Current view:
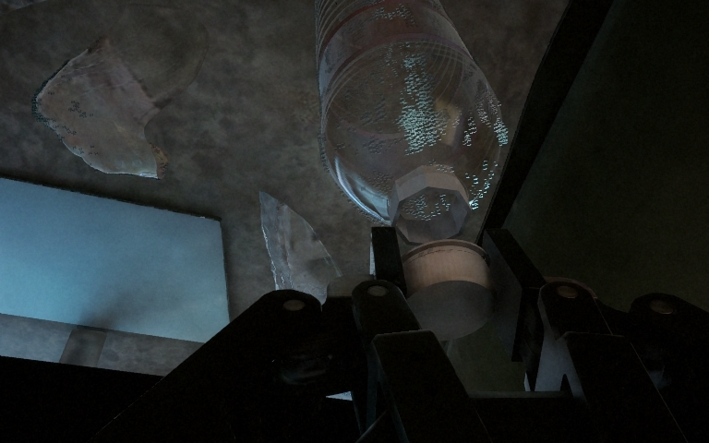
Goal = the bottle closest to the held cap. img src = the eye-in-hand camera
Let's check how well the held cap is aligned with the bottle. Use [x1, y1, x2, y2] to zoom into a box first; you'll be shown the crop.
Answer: [370, 150, 550, 330]
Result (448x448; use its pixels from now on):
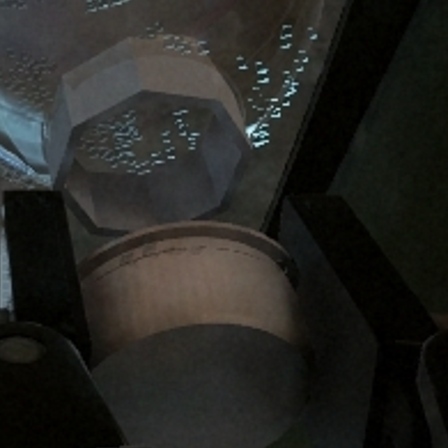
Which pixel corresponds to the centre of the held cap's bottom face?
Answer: x=173, y=310
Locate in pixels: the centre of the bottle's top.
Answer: x=152, y=170
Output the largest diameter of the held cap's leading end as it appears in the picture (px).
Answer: 261
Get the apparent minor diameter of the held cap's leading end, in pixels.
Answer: 168
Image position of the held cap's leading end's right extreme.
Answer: x=301, y=279
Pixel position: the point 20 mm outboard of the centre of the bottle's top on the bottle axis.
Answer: x=182, y=283
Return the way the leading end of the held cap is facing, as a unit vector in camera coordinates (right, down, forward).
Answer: [-0.08, -0.67, 0.73]
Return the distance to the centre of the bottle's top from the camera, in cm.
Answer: 17.6 cm
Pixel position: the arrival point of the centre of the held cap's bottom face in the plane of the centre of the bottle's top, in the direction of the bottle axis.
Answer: x=149, y=216
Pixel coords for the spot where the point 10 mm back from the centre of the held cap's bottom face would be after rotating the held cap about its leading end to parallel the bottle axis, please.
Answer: x=189, y=374
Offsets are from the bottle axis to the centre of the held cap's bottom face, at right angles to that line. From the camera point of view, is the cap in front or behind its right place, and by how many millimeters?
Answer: Behind, 7 mm
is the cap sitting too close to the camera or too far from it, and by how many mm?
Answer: too far from the camera, 7 mm
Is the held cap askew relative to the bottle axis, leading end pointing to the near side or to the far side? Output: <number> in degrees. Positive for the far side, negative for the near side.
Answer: -2.7
